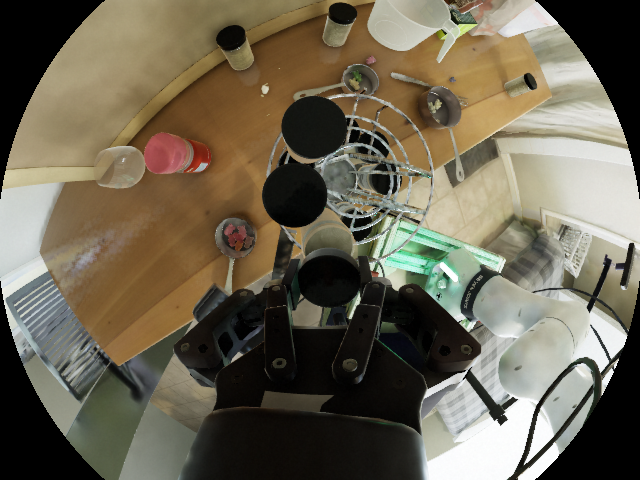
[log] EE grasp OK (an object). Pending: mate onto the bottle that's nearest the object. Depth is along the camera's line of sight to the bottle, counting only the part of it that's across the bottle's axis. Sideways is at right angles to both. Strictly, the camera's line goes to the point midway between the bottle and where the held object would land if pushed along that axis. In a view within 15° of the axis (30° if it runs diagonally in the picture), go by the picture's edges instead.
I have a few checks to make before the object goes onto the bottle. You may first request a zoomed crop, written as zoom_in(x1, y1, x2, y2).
zoom_in(250, 180, 370, 300)
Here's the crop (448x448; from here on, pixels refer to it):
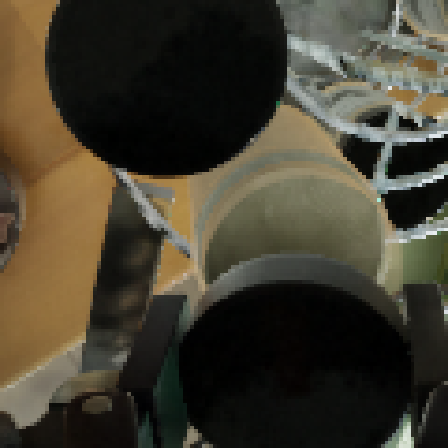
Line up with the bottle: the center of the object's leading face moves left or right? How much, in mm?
7.2 mm right
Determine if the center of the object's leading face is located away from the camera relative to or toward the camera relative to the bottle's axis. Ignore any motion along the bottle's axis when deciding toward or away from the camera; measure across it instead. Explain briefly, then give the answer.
Leading end at [297, 354], bottle at [295, 254]
Gap along the axis ≈ 16.8 mm
Pushed straight on, it lands at [285, 320]
Its miss has a component of 58.1 px away from the camera
Scale that way ≈ 4.3 px/mm
Offset = 58.1 / 4.3 = 13.5 mm
Answer: away
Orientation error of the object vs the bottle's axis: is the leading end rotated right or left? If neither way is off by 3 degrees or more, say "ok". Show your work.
Leading end at [297, 354]
10 mm back along its center line: [294, 382]
If it were straight, that would be at [305, 376]
The difference has a component of 12.2 px left
At about 5.32 px/mm, that's 12.2 / 5.32 = 2.3 mm
Its rear end leans asin(2.3 / 10) = 13° that way, so its leading end points right
Answer: right
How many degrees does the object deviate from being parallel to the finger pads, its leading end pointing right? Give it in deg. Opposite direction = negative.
1
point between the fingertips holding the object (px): [297, 327]
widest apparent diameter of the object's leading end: 225 px
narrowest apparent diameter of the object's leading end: 190 px
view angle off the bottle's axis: 21 degrees
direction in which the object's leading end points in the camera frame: [0.09, -0.40, 0.91]
